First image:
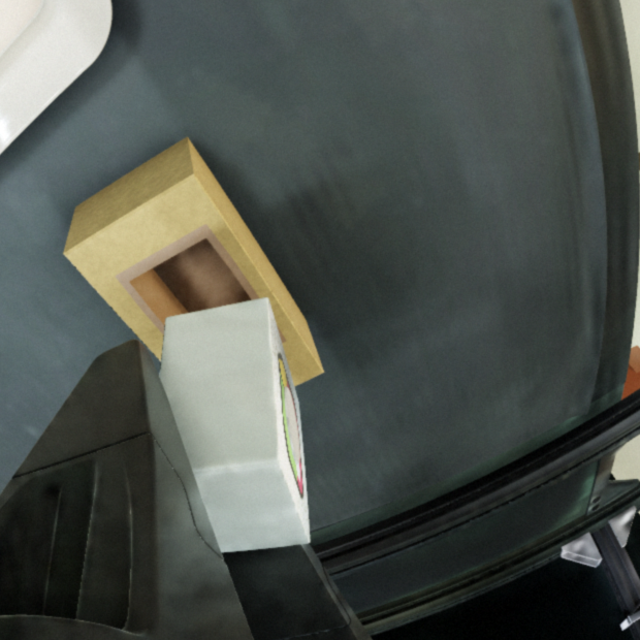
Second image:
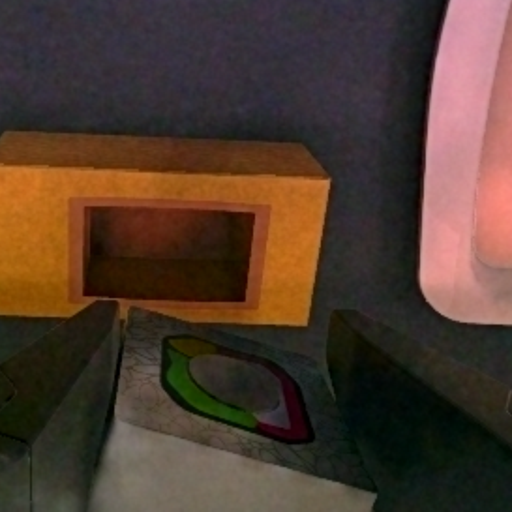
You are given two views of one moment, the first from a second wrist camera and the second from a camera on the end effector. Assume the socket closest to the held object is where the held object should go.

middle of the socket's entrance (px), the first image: (206, 310)
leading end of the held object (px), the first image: (238, 362)
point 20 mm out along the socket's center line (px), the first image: (212, 358)
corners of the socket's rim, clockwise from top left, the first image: (127, 282), (207, 237), (276, 336), (204, 371)
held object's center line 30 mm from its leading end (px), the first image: (240, 482)
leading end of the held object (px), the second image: (206, 379)
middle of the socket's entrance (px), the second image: (166, 255)
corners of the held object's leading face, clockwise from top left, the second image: (129, 304), (314, 357), (279, 450), (100, 399)
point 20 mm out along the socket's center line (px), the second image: (170, 299)
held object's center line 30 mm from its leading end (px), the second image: (218, 484)
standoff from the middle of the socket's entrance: 33.6 mm
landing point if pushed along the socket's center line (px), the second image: (192, 290)
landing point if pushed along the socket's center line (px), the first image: (222, 278)

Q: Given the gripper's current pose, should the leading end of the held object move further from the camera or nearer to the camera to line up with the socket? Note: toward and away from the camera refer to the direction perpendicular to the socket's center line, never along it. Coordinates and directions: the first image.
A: further

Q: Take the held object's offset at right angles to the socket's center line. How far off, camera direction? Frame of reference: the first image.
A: 10.1 mm too close to the camera.

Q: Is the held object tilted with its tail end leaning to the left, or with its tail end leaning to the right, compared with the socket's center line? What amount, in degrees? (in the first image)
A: left, 7.0 degrees

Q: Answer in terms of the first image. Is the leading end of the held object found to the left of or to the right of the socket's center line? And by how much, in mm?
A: right, 6.0 mm

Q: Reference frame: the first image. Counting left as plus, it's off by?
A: -6.0 mm

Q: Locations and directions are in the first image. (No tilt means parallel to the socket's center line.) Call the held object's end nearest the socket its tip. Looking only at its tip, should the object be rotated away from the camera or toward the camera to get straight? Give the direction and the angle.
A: Away from the camera, 6.0°

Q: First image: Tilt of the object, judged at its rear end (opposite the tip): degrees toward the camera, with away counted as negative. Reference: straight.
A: -6.0°

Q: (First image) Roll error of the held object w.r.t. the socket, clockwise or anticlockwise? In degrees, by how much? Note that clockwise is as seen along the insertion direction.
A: clockwise, 13.7 degrees

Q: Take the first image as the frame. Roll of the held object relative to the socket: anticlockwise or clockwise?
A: clockwise

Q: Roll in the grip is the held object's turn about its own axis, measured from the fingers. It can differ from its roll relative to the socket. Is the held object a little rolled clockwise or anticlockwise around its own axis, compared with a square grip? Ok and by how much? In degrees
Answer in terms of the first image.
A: clockwise, 14.8 degrees

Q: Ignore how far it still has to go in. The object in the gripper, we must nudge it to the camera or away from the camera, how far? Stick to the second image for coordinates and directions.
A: To the camera, 10.5 mm.

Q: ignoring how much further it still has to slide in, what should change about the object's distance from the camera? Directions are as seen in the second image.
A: make it closer
